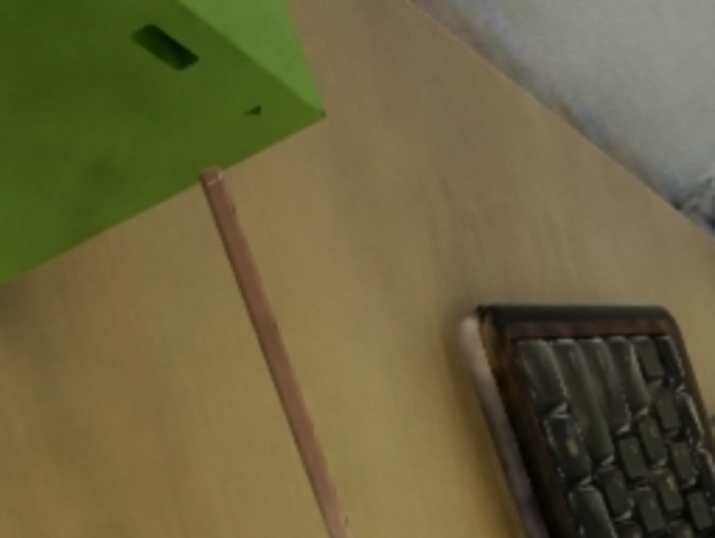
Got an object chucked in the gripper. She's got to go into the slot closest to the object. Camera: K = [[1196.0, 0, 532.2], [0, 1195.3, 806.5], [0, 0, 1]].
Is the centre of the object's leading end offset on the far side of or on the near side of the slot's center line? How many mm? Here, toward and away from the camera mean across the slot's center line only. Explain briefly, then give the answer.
Leading end at (211, 179), slot at (165, 48)
Gap along the axis ≈ 14.9 mm
Pushed straight in, it lands at (169, 61)
Its miss has a component of 14.1 px to the far side
Scale that way ≈ 4.27 px/mm
Offset = 14.1 / 4.27 = 3.3 mm
Final answer: 3.3 mm to the far side
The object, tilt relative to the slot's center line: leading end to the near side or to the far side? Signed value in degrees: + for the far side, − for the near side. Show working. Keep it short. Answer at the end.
If it were straight, the object would be seen about 68° from end-on
It's seen about 69° from end-on
Its tail end leans 69 - 68 = 1° to the far side, so its leading end points to the near side
Final answer: -1
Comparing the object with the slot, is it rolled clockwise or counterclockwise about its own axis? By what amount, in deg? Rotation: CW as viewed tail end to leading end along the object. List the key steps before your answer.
Across its leading end, its midline runs from (200, 182) to (222, 175)
Matched to the slot, that would run from (202, 184) to (221, 174)
So it's rolled about 22° clockwise
Final answer: 22° clockwise
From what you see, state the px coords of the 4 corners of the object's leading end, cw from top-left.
(194, 165), (217, 158), (228, 191), (206, 198)
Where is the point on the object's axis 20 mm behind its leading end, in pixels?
(267, 332)
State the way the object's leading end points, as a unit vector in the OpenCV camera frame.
[-0.33, -0.93, -0.15]
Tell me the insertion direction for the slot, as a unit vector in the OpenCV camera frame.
[-0.33, -0.93, -0.14]
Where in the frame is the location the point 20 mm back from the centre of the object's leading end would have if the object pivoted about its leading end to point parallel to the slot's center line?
(267, 331)
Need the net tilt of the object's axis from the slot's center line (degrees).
1
